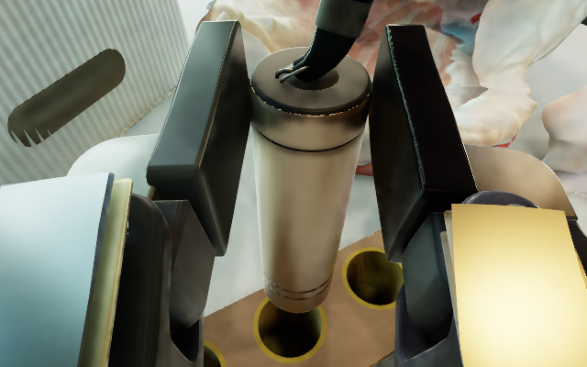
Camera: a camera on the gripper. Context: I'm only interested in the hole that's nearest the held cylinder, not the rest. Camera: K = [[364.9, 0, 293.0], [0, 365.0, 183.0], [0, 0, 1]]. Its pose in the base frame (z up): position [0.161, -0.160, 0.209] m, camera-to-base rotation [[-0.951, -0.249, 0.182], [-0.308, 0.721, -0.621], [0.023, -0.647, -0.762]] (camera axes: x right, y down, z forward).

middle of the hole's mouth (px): [290, 323]
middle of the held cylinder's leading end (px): [296, 281]
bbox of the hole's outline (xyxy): [257, 292, 322, 357]
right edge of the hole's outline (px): [322, 325]
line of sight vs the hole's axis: 19 degrees
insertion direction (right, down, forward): [-0.02, 0.65, 0.76]
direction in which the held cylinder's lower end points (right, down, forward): [-0.03, 0.67, 0.74]
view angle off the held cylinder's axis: 27 degrees
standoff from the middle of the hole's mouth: 21.7 mm
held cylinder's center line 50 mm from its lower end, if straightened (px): [302, 201]
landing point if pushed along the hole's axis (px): [295, 303]

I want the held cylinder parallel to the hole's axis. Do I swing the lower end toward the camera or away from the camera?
away

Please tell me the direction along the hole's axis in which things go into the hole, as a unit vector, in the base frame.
[0.00, 0.00, -1.00]

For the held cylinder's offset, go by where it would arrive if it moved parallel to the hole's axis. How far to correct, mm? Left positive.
1.7 mm

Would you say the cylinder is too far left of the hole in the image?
No

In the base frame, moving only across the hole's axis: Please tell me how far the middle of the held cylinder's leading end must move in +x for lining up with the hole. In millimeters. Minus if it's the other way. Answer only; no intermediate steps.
-0.5

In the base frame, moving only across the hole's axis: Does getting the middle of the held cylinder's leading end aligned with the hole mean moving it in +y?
yes

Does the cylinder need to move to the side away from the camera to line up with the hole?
No

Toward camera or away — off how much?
8.4 mm away from the camera.

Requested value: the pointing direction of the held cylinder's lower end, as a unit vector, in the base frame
[-0.01, 0.03, -1.00]

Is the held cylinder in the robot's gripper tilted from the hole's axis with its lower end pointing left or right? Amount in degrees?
0 degrees

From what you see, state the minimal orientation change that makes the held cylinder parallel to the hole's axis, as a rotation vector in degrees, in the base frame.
[-2, 0, 0]
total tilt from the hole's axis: 2 degrees
